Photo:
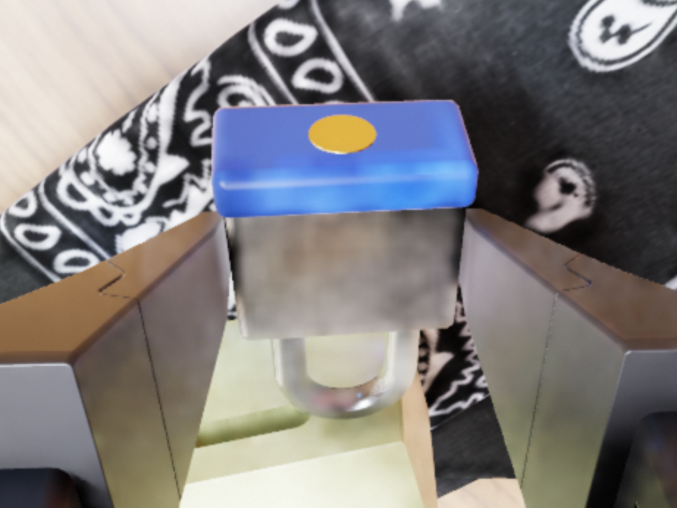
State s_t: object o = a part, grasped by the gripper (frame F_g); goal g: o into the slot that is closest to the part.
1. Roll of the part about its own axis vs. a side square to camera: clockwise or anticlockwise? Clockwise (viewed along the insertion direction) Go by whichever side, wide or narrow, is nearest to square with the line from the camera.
Anticlockwise
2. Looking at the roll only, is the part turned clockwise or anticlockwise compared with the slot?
Anticlockwise
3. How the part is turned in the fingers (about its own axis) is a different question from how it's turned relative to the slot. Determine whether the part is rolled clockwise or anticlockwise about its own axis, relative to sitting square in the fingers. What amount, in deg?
Anticlockwise, 3°
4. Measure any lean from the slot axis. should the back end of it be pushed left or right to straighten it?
left
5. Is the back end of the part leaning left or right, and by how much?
Right, 11°
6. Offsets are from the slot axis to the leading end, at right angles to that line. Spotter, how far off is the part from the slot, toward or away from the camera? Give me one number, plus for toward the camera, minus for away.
+13 mm
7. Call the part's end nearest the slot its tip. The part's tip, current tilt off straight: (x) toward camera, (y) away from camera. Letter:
y
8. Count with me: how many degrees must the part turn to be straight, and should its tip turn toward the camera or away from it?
15 degrees, toward the camera.
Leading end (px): [346, 414]
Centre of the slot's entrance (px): [245, 426]
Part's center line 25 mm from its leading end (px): [345, 333]
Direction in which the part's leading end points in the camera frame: [-0.04, 0.67, 0.74]
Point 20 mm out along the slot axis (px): [215, 357]
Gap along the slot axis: 2 mm
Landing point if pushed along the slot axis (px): [349, 421]
